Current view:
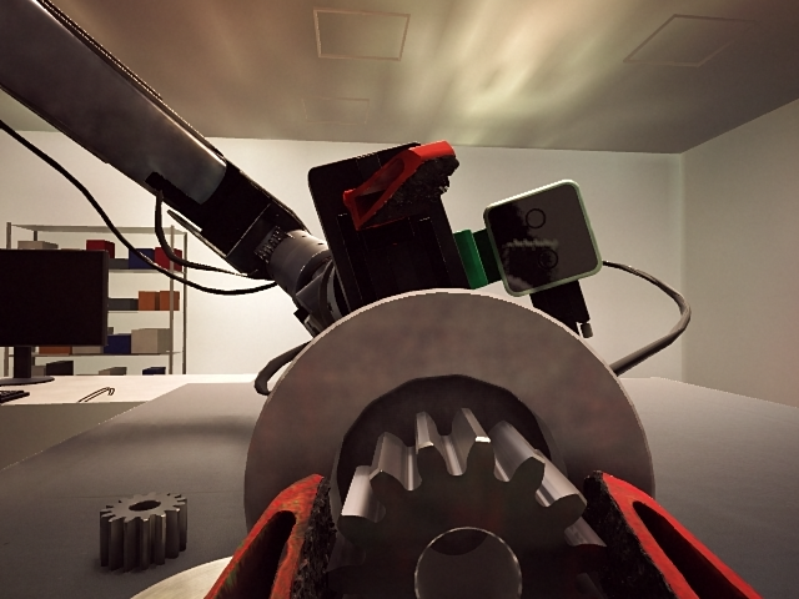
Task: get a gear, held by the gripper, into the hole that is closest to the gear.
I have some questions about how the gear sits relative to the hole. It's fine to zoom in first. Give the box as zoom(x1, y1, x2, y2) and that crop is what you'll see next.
zoom(230, 149, 680, 599)
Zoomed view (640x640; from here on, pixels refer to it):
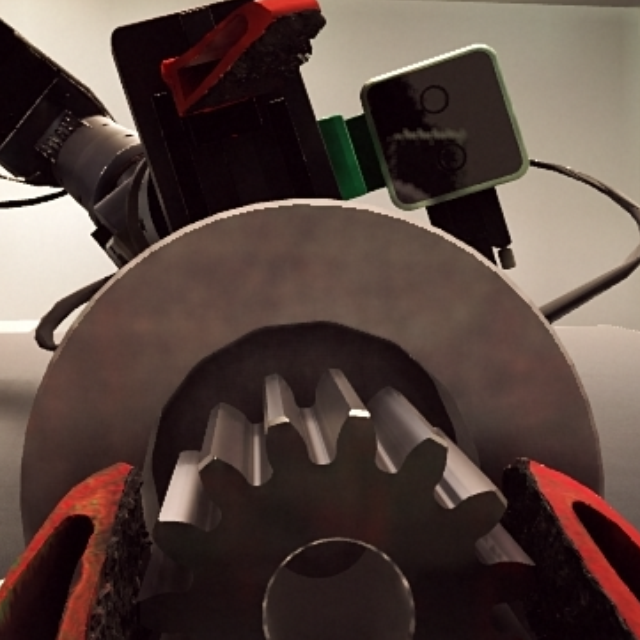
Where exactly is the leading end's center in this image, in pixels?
[317, 521]
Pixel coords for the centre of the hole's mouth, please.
[310, 491]
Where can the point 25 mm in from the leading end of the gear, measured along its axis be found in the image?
[338, 613]
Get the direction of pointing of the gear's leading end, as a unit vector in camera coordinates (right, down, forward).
[0.02, 0.03, 1.00]
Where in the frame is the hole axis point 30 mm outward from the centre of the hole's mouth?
[334, 601]
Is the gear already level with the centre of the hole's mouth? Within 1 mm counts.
Yes
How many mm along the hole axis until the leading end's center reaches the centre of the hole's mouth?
0.8 mm
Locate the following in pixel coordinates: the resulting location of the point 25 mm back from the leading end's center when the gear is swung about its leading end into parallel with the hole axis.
[338, 617]
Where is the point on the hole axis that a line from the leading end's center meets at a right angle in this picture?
[311, 493]
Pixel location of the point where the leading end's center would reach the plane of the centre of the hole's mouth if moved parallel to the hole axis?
[316, 519]
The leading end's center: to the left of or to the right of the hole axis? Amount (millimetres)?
0.0 mm
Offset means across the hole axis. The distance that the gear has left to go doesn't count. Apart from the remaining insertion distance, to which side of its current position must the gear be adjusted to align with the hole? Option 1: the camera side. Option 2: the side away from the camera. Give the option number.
1
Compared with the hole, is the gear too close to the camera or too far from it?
Too far
